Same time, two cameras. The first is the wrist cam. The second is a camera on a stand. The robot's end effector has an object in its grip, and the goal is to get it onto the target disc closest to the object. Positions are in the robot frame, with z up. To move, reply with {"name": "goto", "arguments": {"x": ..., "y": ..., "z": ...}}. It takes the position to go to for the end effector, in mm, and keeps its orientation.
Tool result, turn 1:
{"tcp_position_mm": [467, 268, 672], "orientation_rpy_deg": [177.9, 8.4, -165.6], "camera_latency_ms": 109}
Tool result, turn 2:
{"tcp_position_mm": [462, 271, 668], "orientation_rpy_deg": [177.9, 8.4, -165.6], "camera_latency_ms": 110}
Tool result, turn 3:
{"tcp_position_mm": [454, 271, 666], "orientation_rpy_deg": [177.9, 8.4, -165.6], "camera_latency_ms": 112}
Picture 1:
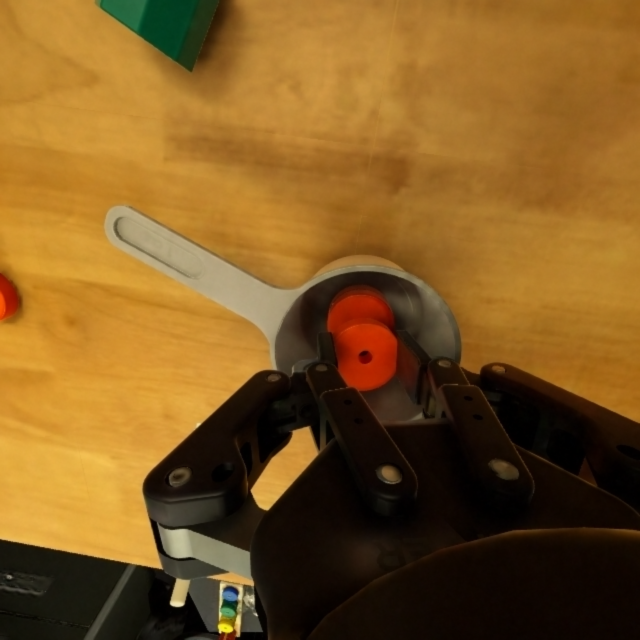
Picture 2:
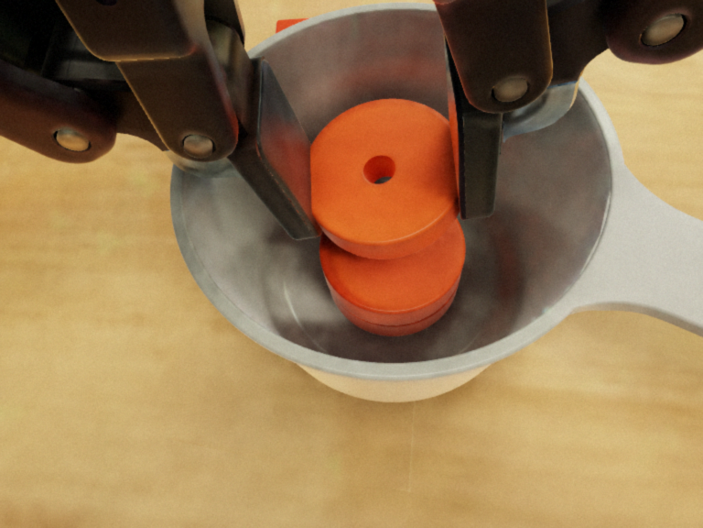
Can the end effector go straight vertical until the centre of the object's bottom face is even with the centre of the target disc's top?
{"name": "goto", "arguments": {"x": 454, "y": 271, "z": 654}}

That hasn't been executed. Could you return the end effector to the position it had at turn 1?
{"name": "goto", "arguments": {"x": 467, "y": 268, "z": 672}}
